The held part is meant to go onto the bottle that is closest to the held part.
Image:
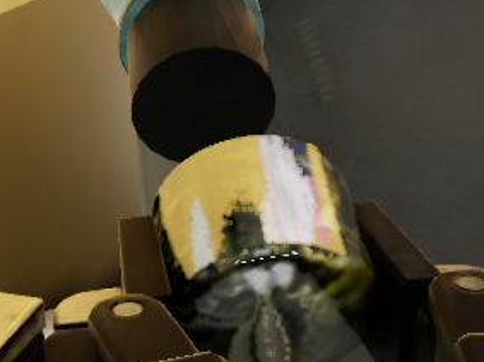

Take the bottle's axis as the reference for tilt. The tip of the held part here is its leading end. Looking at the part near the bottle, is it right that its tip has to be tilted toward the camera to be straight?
No
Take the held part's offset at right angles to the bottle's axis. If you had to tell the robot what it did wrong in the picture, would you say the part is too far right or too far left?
I'd say it's too far right.
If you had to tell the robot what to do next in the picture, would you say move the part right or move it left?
I'd say move it left.
